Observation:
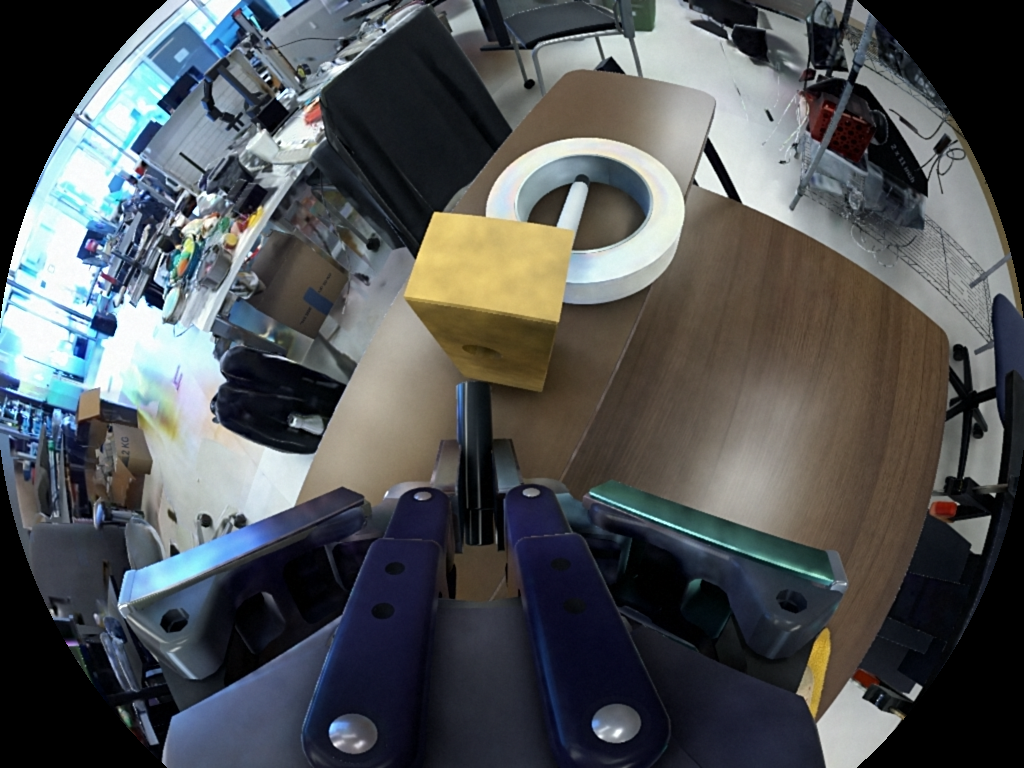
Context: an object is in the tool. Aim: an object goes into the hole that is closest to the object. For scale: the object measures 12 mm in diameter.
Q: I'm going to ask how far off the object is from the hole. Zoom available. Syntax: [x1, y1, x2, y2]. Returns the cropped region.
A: [320, 300, 550, 530]
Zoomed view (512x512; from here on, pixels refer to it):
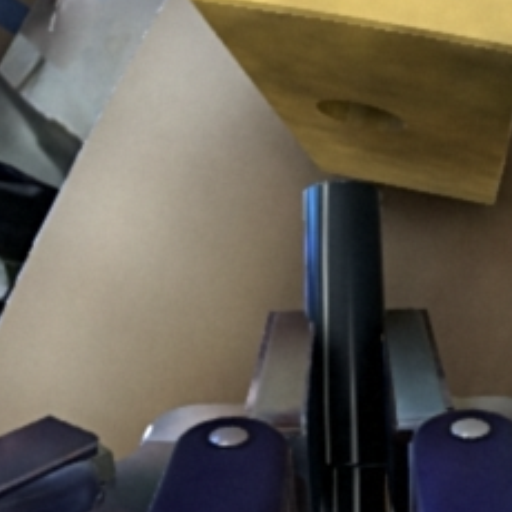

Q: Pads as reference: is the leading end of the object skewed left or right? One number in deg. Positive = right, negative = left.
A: -1

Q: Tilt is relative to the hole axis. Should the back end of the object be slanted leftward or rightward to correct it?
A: It should be slanted leftward.

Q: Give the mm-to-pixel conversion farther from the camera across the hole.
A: 1.5

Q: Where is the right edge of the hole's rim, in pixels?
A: (406, 126)

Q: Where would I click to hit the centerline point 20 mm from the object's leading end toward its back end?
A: (346, 318)

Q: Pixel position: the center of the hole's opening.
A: (360, 116)

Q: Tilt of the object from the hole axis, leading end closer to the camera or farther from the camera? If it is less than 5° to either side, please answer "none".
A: Farther

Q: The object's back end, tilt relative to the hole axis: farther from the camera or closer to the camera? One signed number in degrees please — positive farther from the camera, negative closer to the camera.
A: -10

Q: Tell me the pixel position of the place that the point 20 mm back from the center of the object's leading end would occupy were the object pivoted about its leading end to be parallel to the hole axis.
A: (314, 317)

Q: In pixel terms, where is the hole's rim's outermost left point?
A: (315, 105)

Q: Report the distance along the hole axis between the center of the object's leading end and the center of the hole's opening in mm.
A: 13.2 mm

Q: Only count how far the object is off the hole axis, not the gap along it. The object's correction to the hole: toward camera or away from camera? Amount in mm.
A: Away from camera, 2.3 mm.

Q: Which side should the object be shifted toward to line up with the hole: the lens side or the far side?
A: the far side

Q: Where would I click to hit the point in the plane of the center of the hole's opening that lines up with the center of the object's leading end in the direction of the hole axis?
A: (361, 112)

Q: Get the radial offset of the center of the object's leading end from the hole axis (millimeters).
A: 2.3
